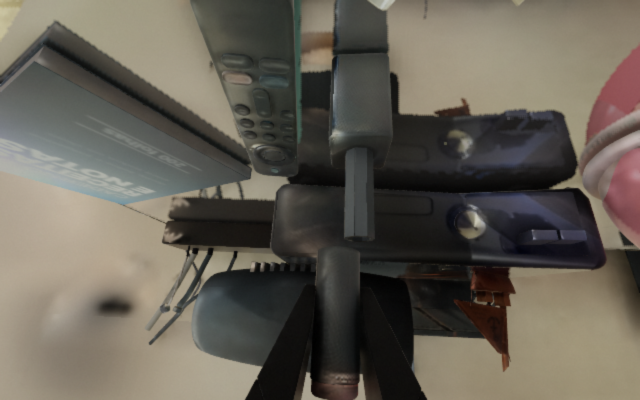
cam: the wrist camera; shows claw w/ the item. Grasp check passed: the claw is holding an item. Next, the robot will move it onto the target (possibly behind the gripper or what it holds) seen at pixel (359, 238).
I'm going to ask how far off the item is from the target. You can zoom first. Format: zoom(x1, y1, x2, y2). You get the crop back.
zoom(230, 170, 430, 370)
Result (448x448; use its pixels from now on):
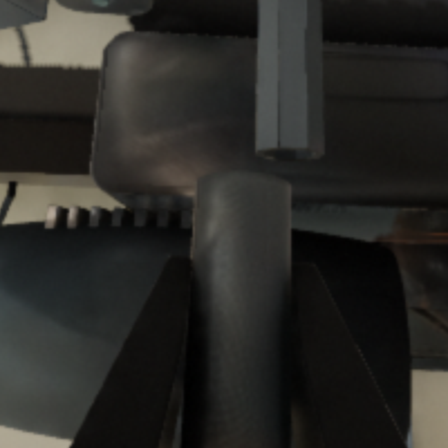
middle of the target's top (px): x=289, y=154
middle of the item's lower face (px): x=242, y=186
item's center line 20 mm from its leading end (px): x=239, y=304
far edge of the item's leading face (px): x=244, y=199
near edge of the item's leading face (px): x=241, y=170
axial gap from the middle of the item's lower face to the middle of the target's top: 6.4 mm
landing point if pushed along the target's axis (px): x=243, y=151
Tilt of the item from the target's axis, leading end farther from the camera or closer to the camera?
farther
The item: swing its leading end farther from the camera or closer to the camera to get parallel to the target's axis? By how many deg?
9° closer
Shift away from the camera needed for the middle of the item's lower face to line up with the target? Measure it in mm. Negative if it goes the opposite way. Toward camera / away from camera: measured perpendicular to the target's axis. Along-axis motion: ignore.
+1.8
